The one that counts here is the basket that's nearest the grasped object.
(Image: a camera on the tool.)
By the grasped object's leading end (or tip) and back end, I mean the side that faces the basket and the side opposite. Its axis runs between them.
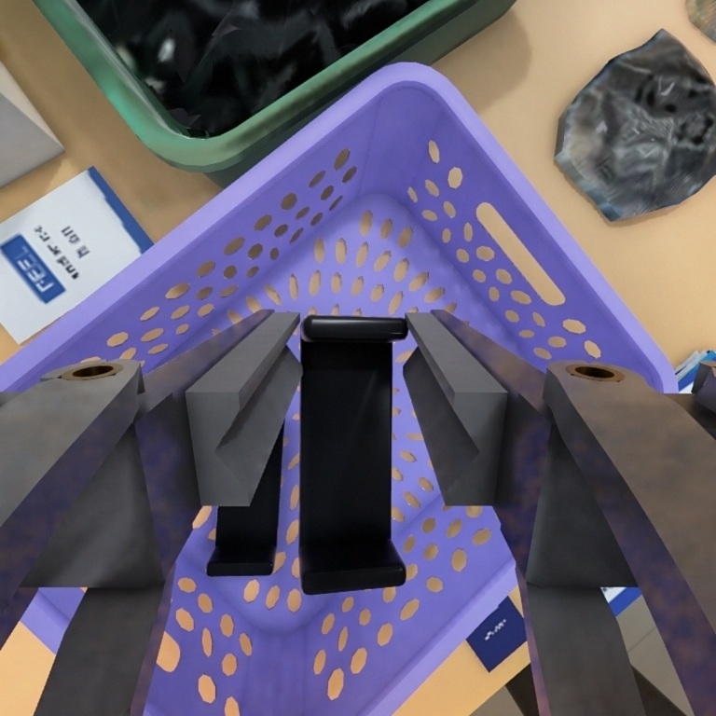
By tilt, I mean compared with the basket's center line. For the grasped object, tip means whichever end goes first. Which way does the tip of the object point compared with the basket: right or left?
Left
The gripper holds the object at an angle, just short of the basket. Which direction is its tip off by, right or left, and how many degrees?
Left, 2.3 degrees
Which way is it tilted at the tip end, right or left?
left
